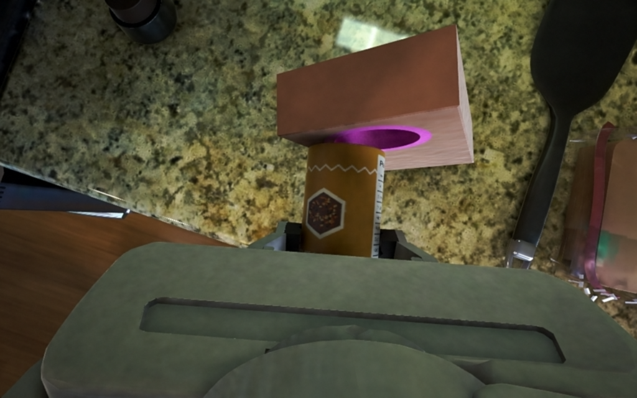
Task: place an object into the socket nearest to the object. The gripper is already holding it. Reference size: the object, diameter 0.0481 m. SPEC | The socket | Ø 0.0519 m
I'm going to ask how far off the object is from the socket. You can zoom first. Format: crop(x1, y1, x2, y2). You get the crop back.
crop(230, 60, 460, 290)
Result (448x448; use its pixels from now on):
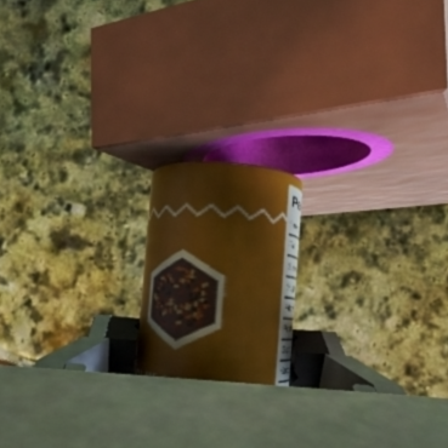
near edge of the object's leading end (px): (222, 161)
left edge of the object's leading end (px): (153, 176)
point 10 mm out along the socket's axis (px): (286, 189)
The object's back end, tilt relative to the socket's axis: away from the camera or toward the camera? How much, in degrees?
toward, 1 deg
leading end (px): (226, 179)
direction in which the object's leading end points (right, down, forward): [0.08, -0.99, 0.06]
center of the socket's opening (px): (285, 158)
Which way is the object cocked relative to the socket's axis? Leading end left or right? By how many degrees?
right, 5 deg
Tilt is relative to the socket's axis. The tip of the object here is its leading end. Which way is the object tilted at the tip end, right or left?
Right
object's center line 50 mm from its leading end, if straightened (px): (229, 335)
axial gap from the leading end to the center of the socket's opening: 6.0 mm
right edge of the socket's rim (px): (369, 154)
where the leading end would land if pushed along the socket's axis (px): (226, 161)
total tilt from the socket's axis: 6 deg
